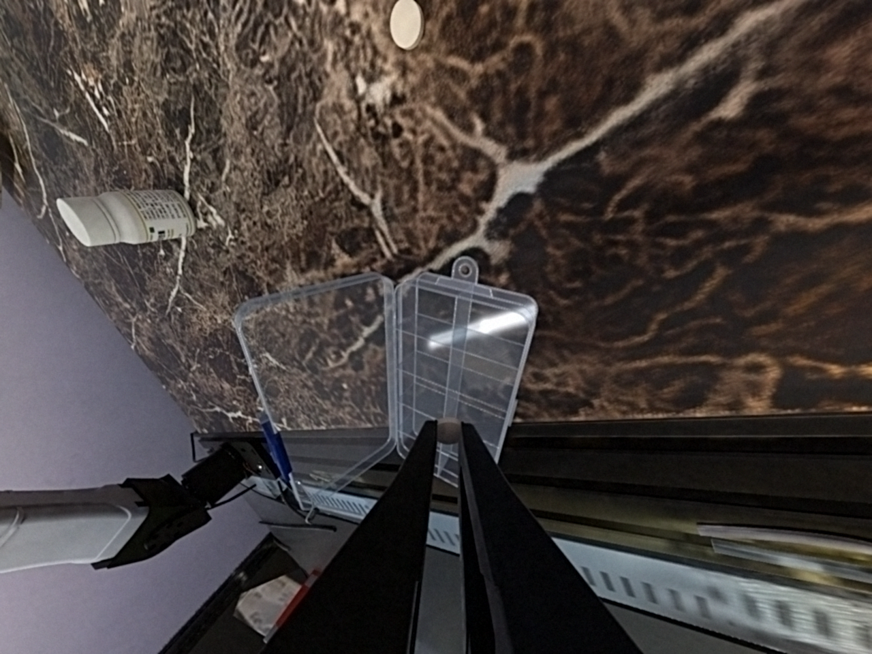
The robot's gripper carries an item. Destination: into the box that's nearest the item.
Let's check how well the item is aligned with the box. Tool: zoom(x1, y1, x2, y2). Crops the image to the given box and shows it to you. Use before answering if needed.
zoom(310, 270, 570, 530)
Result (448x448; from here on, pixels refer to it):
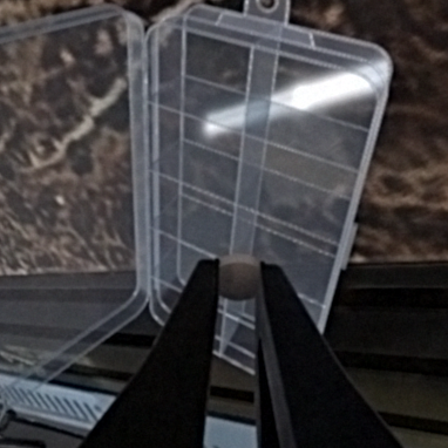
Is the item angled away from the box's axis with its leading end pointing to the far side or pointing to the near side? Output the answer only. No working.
Far side
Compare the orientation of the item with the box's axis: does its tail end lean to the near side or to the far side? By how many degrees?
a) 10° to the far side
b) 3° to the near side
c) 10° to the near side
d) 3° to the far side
c
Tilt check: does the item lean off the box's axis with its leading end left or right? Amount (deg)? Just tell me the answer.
Left, 24°
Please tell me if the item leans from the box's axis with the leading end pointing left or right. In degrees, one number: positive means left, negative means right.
24
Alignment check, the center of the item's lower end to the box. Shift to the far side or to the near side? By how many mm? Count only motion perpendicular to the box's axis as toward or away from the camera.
Far side, 20 mm
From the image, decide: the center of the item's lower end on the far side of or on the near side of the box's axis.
Near side
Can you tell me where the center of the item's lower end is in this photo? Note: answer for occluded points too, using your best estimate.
[238, 269]
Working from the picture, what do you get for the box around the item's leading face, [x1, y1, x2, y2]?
[211, 249, 264, 287]
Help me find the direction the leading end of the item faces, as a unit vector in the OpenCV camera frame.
[0.02, -0.46, 0.89]
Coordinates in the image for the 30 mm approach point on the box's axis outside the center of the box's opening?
[236, 340]
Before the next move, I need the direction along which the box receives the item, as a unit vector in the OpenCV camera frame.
[0.46, -0.43, 0.78]
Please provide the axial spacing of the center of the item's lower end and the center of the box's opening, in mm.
27 mm
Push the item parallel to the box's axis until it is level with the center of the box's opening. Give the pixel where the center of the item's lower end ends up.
[280, 197]
